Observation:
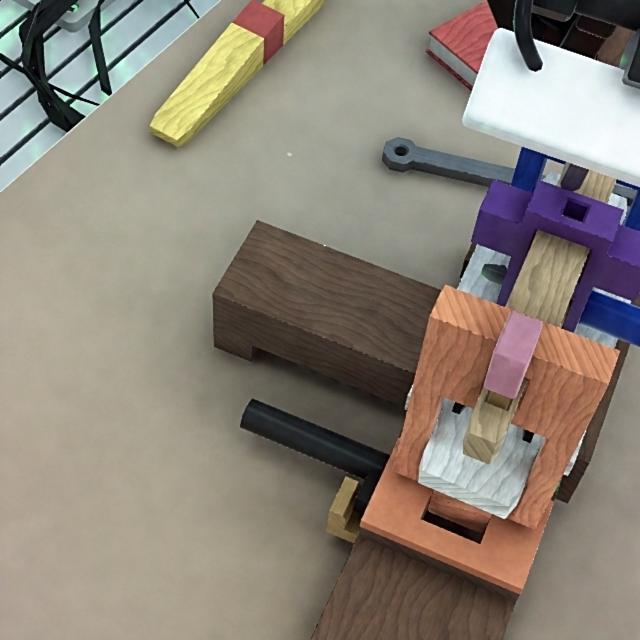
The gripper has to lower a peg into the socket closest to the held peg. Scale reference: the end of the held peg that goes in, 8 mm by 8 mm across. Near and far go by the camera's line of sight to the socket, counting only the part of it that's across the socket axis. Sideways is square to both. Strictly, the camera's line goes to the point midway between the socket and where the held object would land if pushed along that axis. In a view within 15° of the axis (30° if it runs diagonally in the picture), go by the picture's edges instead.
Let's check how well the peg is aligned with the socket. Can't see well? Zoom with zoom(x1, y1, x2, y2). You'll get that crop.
zoom(530, 150, 630, 250)
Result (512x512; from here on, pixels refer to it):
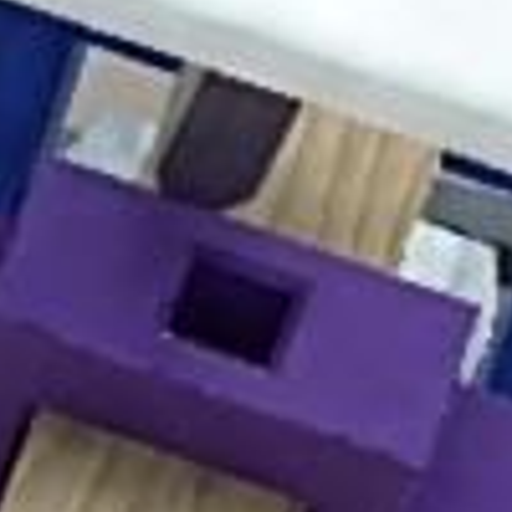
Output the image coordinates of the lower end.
x=194, y=180
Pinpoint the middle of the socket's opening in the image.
x=231, y=306
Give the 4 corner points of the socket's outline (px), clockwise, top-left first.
x=191, y=244, x=305, y=284, x=272, y=368, x=157, y=327
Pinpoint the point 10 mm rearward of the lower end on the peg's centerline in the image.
x=229, y=112
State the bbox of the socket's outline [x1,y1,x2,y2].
[157, 244, 305, 368]
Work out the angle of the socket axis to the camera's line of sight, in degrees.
42°
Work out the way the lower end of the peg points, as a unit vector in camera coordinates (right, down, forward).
[-0.08, 0.43, 0.90]
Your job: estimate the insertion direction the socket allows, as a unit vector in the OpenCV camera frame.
[-0.06, 0.56, 0.82]
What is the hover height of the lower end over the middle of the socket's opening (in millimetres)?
3.6 mm
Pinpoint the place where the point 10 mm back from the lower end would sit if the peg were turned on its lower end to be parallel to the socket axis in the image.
x=224, y=95
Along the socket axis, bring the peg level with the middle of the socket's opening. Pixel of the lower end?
x=184, y=210
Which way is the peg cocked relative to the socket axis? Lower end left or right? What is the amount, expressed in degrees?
Left, 4°
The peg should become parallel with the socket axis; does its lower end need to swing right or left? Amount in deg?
Right, 4°
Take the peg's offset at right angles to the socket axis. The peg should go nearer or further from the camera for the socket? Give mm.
Nearer, 8.0 mm.
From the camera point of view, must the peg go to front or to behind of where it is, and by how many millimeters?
To front, 8.0 mm
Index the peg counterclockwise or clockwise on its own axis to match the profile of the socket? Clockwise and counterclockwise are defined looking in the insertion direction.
Clockwise
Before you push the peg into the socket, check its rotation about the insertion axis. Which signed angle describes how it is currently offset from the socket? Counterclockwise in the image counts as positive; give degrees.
+11°
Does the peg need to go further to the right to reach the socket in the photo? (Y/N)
Y
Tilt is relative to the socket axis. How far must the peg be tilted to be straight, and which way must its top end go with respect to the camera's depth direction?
8 degrees, top end away from the camera
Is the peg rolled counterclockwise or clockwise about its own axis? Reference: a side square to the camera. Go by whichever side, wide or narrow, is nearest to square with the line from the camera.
Counterclockwise
